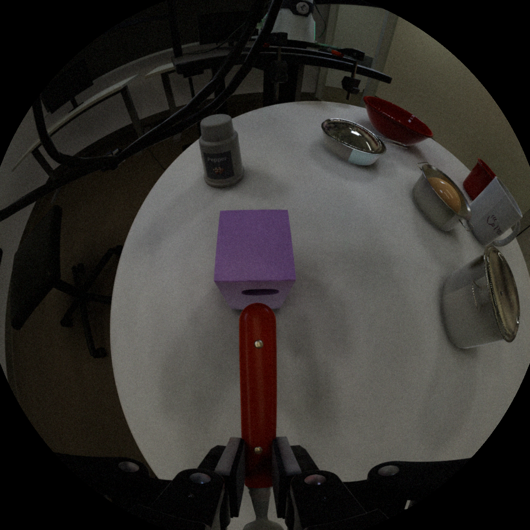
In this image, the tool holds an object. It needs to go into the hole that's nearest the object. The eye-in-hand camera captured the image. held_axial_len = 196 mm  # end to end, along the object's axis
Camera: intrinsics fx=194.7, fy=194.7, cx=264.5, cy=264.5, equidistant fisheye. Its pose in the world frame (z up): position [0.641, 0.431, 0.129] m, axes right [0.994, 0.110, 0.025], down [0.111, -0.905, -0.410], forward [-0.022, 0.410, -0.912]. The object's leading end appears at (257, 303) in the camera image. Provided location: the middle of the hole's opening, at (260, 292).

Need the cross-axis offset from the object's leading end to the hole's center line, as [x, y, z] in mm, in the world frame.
[1.6, 0.2, -5.3]

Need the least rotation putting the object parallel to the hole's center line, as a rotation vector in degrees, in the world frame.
[4, 1, 1]

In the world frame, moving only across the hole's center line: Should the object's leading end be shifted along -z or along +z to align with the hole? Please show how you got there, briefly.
Move right ≈ 1.6 mm, along [0.99, 0.15, 0.00]
Move farther from the camera ≈ 5.3 mm, along [0.00, 0.00, -1.00]
z: 1.6 × 0.0 + 5.3 × -1.0 = -5.3 mm
Answer: -z

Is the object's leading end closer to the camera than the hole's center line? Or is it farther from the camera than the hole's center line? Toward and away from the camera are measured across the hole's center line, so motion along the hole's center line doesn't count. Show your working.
Leading end at (257, 303), hole at (260, 292)
Gap along the axis ≈ 7.1 mm
Pushed straight in, it lands at (256, 289)
Its miss has a component of 3.0 px closer to the camera
Scale that way ≈ 0.57 px/mm
Offset = 3.0 / 0.57 = 5.3 mm
Answer: closer
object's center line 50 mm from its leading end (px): (259, 408)
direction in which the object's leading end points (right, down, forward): [-0.03, -0.88, 0.47]
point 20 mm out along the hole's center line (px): (261, 330)
